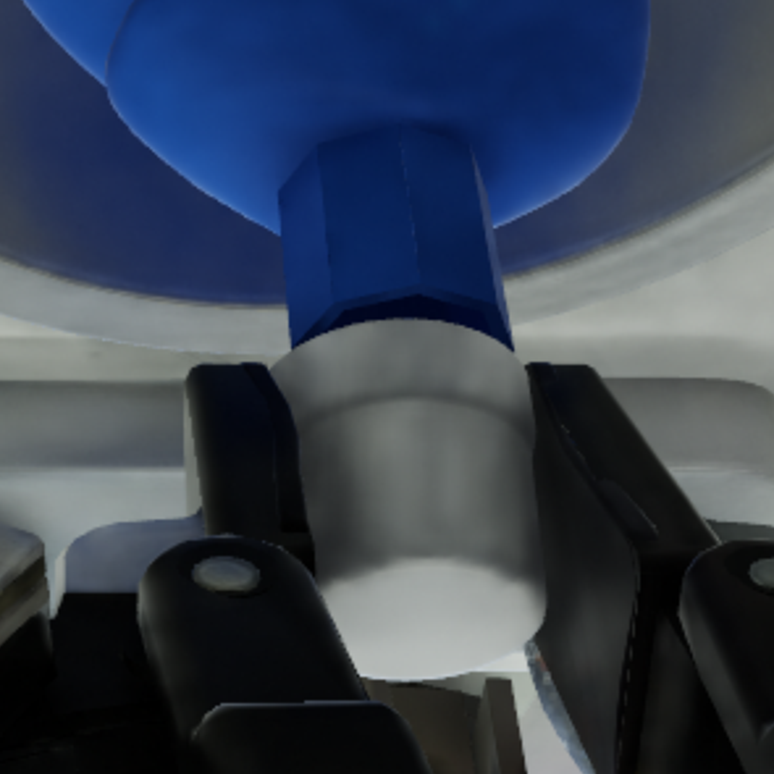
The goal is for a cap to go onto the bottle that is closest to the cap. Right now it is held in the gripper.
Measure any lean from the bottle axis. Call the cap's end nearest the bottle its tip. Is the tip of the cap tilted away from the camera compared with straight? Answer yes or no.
yes
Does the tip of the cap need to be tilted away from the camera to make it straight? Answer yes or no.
no
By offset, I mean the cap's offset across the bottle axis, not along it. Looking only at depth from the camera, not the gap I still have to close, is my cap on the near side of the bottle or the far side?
It's on the far side.
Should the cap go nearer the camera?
Yes
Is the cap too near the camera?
No
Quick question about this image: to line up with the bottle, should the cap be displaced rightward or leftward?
It should be displaced rightward.
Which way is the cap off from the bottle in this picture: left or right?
left
